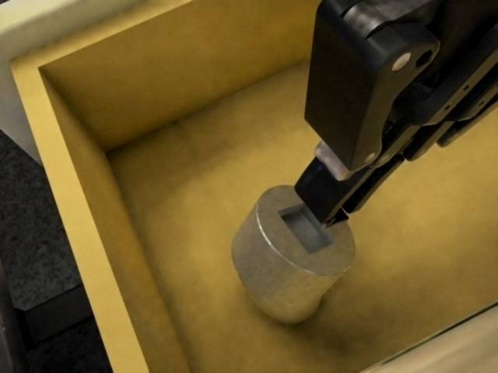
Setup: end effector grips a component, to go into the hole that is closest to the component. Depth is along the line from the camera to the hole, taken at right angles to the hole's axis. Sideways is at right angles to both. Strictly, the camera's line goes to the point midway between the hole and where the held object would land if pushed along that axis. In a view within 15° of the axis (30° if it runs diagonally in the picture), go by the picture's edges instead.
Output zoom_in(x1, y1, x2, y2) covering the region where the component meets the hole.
zoom_in(240, 160, 370, 290)
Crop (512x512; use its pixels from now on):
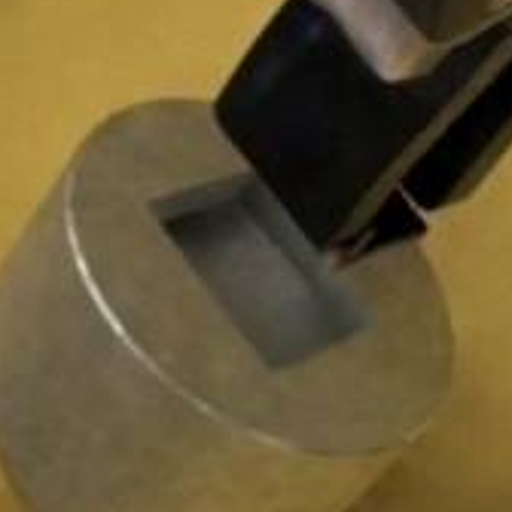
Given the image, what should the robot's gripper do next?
It's lined up and straight, so push it straight in.
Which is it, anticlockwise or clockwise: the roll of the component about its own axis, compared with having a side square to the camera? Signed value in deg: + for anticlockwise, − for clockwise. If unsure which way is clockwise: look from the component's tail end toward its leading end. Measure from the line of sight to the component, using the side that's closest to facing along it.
-23
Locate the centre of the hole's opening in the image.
[267, 263]
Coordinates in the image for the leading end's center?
[327, 189]
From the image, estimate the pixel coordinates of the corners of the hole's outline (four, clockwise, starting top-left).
[143, 201], [264, 164], [387, 322], [269, 371]
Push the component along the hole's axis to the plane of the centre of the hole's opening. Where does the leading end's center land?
[269, 260]
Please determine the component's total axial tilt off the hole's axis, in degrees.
2°
